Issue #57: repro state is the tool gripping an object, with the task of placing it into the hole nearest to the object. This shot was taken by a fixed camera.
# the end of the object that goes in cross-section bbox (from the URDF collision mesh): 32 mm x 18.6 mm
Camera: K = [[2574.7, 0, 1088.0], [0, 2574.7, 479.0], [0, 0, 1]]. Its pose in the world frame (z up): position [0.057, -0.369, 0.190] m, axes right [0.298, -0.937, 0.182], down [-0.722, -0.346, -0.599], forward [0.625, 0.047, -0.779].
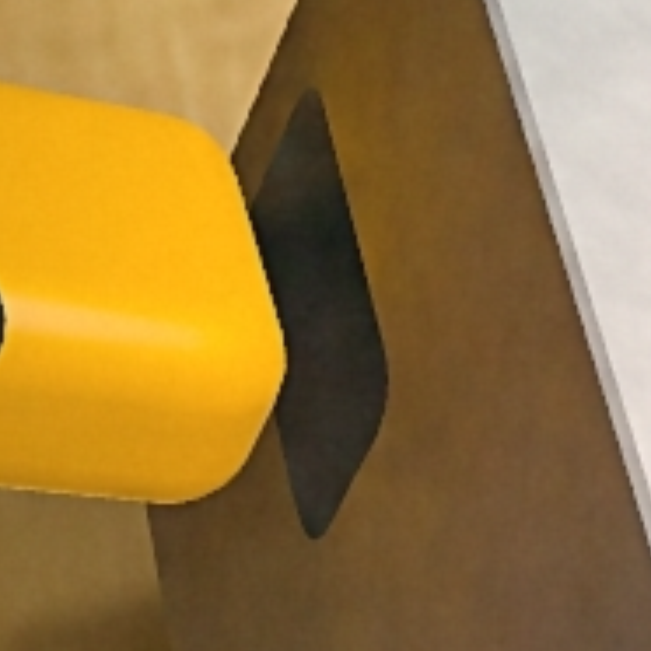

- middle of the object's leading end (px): [242, 316]
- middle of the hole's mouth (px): [310, 312]
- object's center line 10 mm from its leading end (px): [106, 296]
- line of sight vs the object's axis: 70 deg
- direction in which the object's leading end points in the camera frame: [0.78, 0.11, 0.62]
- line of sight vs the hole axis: 71 deg
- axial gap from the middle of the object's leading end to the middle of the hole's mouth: 5 mm
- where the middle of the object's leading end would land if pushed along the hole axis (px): [311, 322]
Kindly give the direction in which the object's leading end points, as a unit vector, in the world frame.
[0.54, -0.73, -0.41]
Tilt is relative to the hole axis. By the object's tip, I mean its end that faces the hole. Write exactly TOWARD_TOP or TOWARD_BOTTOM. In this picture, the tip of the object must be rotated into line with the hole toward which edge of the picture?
TOWARD_TOP
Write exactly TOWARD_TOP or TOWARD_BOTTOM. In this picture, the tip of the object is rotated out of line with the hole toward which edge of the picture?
TOWARD_BOTTOM
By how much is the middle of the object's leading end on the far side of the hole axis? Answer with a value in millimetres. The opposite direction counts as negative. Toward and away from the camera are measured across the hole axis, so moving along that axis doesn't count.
0
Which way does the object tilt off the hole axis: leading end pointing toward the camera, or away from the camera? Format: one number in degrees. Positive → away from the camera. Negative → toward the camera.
2
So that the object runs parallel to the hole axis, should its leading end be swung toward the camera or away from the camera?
toward
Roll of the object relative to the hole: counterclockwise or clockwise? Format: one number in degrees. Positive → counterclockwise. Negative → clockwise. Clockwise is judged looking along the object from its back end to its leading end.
7
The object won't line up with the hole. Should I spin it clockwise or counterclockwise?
Spin it 7° clockwise.
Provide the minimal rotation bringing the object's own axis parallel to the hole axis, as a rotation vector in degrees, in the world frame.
[-2, -2, 1]
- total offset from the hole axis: 1 mm
